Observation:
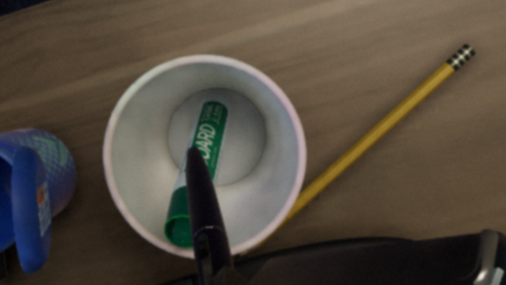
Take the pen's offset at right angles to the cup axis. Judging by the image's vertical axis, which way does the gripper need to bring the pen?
Down
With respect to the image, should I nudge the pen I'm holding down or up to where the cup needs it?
down
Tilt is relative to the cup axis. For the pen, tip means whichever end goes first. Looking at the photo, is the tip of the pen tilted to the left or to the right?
To the left.
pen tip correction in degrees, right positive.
9
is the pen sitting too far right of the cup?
no
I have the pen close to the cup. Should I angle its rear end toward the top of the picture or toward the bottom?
Top
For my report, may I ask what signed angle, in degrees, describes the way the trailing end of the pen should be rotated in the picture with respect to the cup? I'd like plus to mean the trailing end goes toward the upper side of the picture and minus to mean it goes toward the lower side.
+15°
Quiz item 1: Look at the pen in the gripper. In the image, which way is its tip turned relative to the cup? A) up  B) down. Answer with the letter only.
A
